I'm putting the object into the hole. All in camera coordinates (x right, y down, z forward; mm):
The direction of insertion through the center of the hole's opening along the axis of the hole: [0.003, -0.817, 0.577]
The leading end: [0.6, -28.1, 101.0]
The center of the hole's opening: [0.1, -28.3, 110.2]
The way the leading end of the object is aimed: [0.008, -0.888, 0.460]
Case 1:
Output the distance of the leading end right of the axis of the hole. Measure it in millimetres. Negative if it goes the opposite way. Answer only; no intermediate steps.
0.5
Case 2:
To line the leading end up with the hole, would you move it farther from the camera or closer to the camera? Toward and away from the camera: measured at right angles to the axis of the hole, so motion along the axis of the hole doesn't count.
Farther
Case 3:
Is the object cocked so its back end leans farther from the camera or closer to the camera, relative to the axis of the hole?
Farther
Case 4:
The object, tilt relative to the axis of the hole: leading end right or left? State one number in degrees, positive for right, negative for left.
0
